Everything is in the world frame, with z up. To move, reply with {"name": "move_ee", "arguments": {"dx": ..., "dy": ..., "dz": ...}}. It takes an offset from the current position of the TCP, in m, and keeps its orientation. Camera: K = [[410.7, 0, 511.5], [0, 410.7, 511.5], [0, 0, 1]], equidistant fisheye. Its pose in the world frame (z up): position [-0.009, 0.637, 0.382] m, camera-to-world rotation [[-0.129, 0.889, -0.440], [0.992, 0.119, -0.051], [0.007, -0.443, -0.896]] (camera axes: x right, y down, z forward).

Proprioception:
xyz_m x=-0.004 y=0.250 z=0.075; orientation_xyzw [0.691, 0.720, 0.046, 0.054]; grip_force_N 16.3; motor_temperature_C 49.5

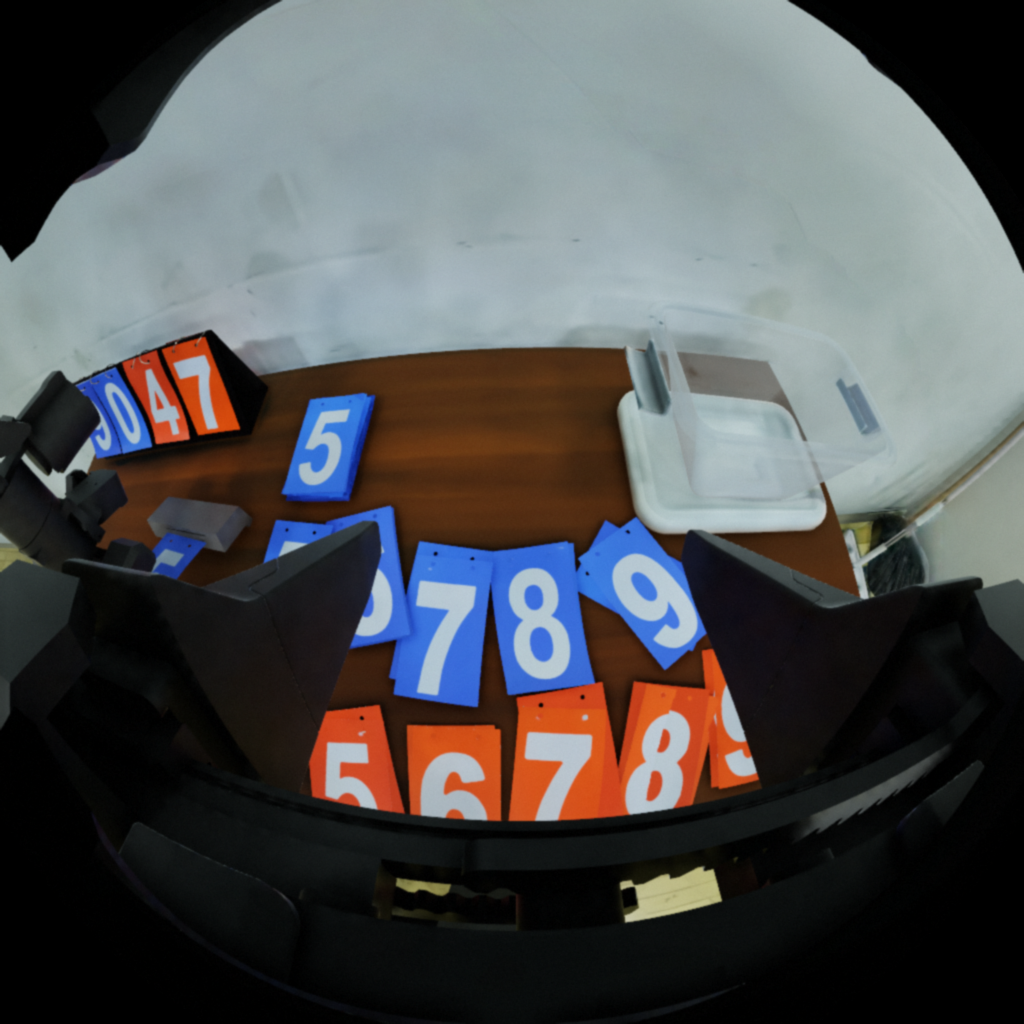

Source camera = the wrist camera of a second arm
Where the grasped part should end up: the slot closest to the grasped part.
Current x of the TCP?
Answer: -0.004
